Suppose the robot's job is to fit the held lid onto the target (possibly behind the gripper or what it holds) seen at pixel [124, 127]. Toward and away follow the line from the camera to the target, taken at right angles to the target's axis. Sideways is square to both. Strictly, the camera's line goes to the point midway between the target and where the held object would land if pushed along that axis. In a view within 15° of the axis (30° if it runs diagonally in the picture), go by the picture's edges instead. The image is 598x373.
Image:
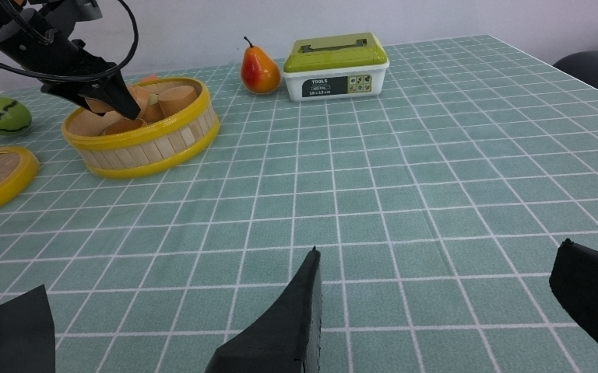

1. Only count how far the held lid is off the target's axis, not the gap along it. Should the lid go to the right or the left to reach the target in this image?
The left
